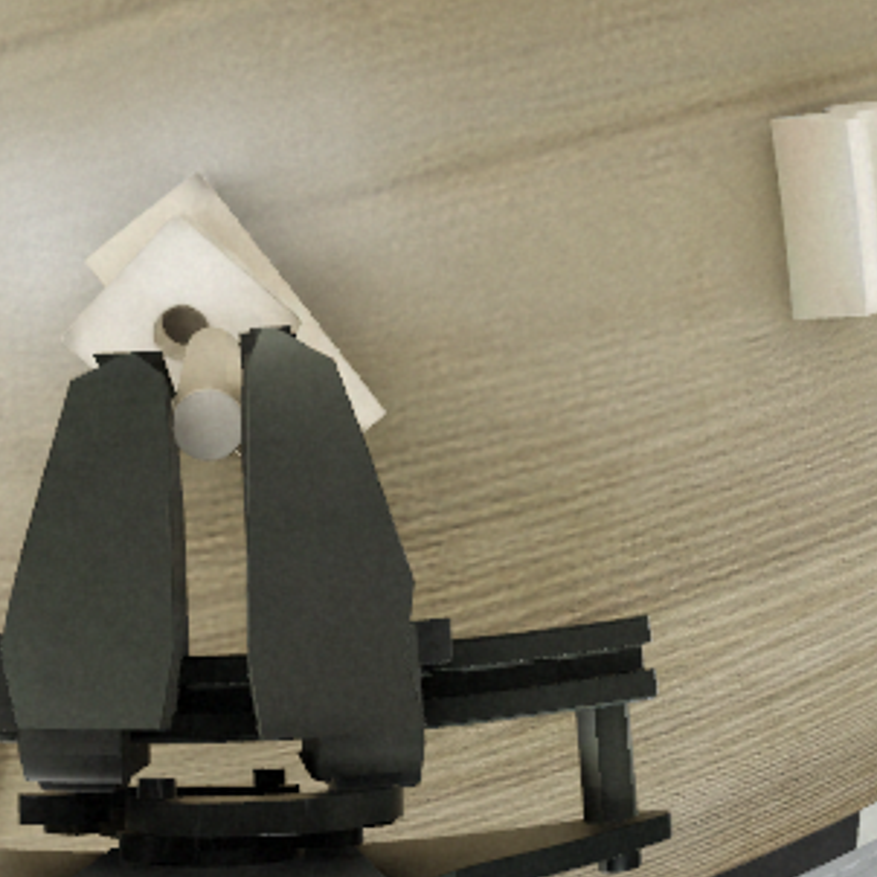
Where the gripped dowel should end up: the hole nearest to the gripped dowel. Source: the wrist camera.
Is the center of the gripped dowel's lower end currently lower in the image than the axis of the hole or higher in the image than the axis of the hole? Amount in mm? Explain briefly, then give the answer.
Leading end at x=213, y=353, hole at x=181, y=333
Gap along the axis ≈ 0.4 mm
Pushed straight in, it lands at x=213, y=353
Its miss has a component of 19.7 px down in the image
Scale that way ≈ 5.81 px/mm
Offset = 19.7 / 5.81 = 3.4 mm
So: 3.4 mm lower
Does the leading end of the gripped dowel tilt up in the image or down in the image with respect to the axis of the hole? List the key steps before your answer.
Leading end at x=213, y=353
30 mm back along its center line: x=210, y=393
If it were straight, that would be at x=211, y=385
The difference has a component of 8.1 px down in the image
At about 7.03 px/mm, that's 8.1 / 7.03 = 1.2 mm
Its back end leans asin(1.2 / 30) = 2° that way, so its leading end points up in the image
So: up
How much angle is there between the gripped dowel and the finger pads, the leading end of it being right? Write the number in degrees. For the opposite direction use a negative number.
0
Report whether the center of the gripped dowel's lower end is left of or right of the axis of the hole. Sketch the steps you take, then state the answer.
Leading end at x=213, y=353, hole at x=181, y=333
Gap along the axis ≈ 0.4 mm
Pushed straight in, it lands at x=213, y=353
Its miss has a component of 31.1 px right
Scale that way ≈ 5.87 px/mm
Offset = 31.1 / 5.87 = 5.3 mm
So: right
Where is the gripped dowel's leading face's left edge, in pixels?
x=185, y=353
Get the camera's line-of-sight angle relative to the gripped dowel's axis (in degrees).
11
